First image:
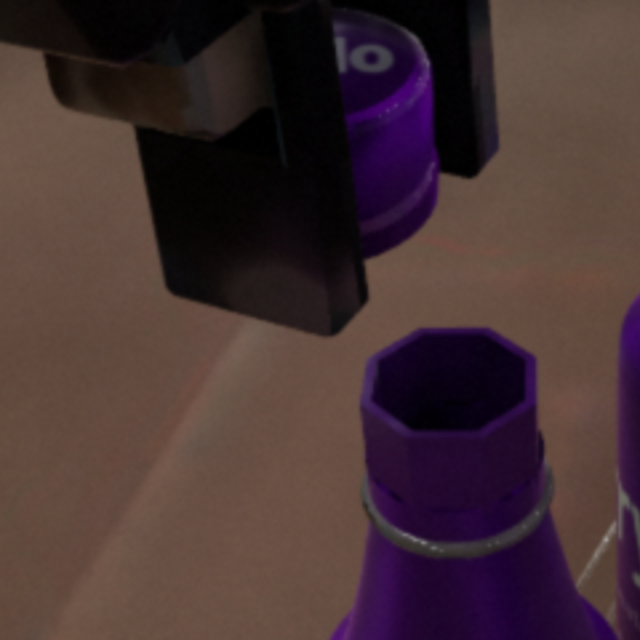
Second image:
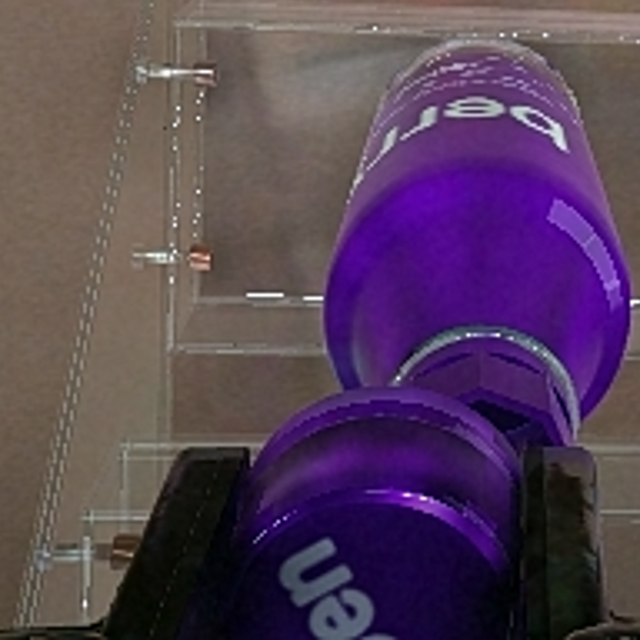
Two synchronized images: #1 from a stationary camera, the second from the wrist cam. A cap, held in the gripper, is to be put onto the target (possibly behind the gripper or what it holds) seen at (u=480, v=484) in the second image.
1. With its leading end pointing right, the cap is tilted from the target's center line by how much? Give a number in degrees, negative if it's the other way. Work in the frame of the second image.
2
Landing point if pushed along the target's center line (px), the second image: (401, 397)
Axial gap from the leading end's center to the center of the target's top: 31.8 mm
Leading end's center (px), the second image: (387, 522)
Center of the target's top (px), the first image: (449, 379)
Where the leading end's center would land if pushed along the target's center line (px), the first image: (339, 401)
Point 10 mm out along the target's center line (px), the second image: (480, 523)
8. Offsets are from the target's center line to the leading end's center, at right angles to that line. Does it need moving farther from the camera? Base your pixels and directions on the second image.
Yes.
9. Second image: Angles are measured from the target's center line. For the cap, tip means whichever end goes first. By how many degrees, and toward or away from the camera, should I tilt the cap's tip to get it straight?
5 degrees, away from the camera.
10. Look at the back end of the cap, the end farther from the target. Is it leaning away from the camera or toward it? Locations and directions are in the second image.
Away
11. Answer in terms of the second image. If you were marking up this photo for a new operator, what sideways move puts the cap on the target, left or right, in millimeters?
Right, 9.8 mm
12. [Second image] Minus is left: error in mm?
-9.8 mm
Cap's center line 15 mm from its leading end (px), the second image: (372, 613)
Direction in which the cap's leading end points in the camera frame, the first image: [0.04, 0.79, 0.61]
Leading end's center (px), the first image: (312, 190)
